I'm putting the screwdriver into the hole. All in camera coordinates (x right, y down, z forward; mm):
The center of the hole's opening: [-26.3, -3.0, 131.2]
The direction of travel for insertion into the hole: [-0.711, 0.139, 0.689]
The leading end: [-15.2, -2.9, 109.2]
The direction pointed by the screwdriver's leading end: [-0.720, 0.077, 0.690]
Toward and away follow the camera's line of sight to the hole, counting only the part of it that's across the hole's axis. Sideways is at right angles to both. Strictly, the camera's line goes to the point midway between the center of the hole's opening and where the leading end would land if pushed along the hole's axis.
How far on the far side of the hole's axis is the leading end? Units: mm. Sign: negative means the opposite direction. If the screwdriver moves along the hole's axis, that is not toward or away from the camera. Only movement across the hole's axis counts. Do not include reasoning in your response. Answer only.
-8.6
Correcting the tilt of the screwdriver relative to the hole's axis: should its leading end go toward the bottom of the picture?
Yes
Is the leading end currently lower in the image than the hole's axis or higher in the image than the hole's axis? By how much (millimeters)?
Lower, 1.4 mm
